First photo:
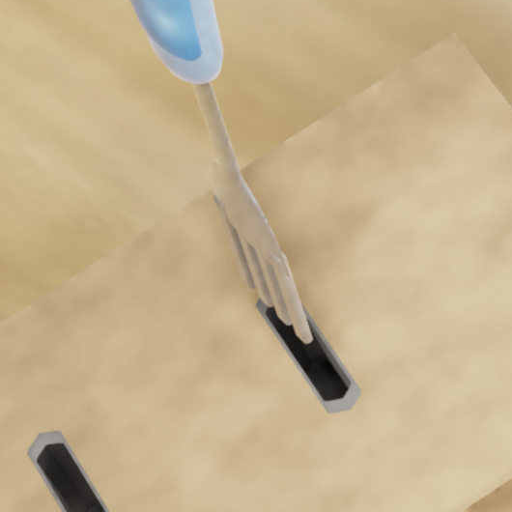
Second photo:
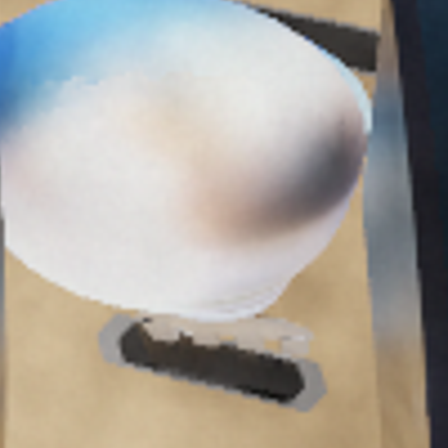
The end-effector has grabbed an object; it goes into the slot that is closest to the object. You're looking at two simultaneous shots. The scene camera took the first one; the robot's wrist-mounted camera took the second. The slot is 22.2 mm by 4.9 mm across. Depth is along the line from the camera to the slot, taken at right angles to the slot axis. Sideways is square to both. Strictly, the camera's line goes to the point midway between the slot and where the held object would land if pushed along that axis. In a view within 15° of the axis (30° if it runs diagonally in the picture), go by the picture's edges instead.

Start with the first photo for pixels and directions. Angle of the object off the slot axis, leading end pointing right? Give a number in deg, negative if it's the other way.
-7.4

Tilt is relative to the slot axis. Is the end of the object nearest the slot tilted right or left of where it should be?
left

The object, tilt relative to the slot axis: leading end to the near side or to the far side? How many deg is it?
4.3 degrees to the near side

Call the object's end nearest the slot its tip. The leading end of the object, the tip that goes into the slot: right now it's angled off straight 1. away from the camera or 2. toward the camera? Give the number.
2

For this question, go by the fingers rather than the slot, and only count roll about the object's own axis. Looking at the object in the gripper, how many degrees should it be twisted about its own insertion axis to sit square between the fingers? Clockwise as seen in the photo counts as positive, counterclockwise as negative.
-7.5°

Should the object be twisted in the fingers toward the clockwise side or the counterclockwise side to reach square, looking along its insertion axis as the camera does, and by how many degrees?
the counterclockwise side, 7.5 degrees

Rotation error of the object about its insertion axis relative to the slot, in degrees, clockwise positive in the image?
-7.9

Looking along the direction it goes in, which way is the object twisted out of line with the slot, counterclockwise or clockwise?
It's twisted 7.9° counterclockwise out of line.

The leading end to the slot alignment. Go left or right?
Right

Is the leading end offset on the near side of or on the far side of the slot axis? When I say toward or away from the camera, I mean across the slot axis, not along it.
Far side

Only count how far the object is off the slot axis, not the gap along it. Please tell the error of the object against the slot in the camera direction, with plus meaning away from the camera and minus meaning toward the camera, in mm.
+2 mm
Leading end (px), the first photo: (277, 310)
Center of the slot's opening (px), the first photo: (307, 347)
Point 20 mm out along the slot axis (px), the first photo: (268, 279)
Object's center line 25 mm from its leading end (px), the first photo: (241, 203)
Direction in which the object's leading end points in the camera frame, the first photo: [0.17, 0.64, 0.75]
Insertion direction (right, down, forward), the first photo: [0.25, 0.53, 0.81]
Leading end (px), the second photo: (229, 341)
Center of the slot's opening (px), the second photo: (210, 362)
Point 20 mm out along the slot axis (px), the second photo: (197, 318)
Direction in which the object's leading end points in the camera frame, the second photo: [0.12, 0.18, 0.98]
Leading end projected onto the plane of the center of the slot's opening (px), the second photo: (234, 359)
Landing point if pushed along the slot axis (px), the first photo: (294, 339)

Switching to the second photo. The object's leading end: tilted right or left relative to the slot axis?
Left

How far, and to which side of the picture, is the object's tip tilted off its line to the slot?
1.6° to the left
